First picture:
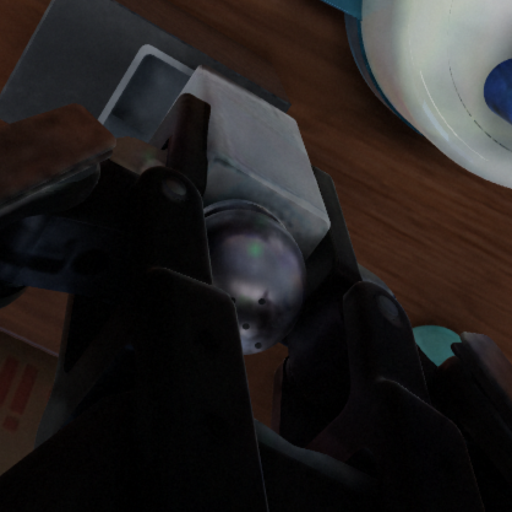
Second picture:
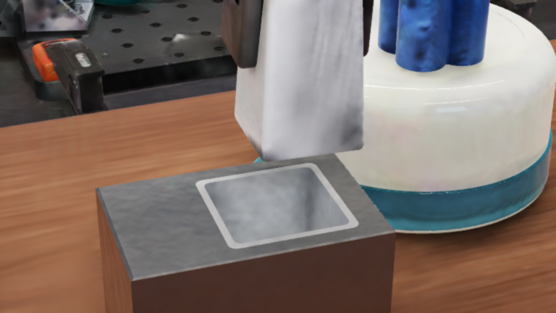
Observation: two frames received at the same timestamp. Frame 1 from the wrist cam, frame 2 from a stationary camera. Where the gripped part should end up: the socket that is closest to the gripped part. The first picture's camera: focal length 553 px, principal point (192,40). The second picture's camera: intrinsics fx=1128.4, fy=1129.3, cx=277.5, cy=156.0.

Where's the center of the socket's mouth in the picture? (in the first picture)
(167,127)
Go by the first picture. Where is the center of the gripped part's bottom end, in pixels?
(218,136)
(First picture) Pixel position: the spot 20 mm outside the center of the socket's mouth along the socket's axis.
(164,152)
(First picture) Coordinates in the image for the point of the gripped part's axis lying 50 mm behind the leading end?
(231,227)
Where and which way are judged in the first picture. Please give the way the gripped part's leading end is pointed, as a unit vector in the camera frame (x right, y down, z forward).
[-0.01, -0.22, 0.98]
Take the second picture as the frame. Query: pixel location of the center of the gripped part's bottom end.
(297,133)
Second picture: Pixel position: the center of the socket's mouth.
(274,203)
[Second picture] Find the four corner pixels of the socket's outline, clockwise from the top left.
(202,183), (309,166), (351,223), (235,244)
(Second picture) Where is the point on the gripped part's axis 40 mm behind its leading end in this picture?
(300,19)
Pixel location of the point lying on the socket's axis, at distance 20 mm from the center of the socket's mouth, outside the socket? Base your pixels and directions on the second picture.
(275,149)
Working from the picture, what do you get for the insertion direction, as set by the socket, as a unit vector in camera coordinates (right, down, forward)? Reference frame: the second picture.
[-0.01, 0.87, 0.49]
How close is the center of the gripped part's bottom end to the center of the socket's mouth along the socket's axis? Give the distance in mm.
18 mm
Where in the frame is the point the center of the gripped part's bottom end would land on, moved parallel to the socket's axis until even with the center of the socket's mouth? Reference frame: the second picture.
(296,179)
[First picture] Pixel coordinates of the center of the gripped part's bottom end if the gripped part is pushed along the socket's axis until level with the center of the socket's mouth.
(216,116)
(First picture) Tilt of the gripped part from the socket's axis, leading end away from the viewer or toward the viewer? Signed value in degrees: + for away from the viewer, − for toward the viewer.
1
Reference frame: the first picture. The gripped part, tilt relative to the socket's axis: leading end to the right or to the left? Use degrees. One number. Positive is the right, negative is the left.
-1
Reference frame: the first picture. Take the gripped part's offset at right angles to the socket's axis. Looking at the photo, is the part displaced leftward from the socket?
No
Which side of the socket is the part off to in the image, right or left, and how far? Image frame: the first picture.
Right, 16 mm
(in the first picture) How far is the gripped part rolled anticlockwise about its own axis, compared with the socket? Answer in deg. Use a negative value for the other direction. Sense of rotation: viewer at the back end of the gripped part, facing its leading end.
-1
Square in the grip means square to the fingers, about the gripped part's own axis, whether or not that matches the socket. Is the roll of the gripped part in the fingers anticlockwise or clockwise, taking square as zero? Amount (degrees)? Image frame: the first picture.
Clockwise, 1°
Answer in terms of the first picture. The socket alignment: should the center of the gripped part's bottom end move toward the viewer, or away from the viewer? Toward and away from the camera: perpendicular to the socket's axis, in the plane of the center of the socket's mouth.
Away
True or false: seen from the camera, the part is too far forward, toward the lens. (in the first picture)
True
